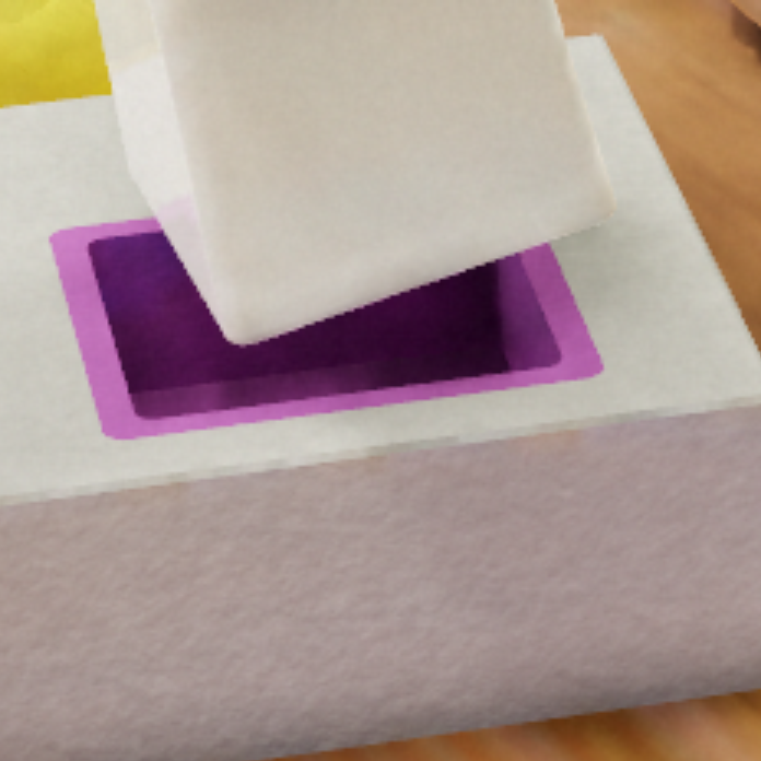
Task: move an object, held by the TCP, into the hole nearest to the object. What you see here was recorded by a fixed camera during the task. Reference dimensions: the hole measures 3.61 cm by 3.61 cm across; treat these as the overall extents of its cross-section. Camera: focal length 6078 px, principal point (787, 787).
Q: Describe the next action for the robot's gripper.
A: Tilt the object's tail end 9 deg right and 5 deg to the far side, pivoting on its leading end. Twist it 7 deg clockwise, as seen from its tail end. Shift the object 5.1 mm left and 4.0 mm to the near side. Then push it straight in.
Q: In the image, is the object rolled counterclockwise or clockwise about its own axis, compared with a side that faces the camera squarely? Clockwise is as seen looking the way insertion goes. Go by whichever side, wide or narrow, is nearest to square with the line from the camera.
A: Counterclockwise
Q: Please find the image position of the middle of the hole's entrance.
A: (319, 301)
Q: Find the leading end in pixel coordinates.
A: (370, 196)
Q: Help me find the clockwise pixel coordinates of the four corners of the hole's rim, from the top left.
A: (84, 240), (490, 188), (566, 365), (137, 421)
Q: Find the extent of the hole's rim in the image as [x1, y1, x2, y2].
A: [84, 188, 566, 421]
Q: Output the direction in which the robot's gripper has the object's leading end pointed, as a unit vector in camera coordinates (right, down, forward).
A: [0.18, 0.79, 0.59]
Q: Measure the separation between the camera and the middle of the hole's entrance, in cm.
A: 52.3 cm
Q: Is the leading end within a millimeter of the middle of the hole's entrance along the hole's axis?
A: No
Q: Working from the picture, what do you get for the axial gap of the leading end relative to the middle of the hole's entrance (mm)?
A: 7.6
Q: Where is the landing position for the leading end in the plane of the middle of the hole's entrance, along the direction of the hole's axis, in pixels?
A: (377, 276)
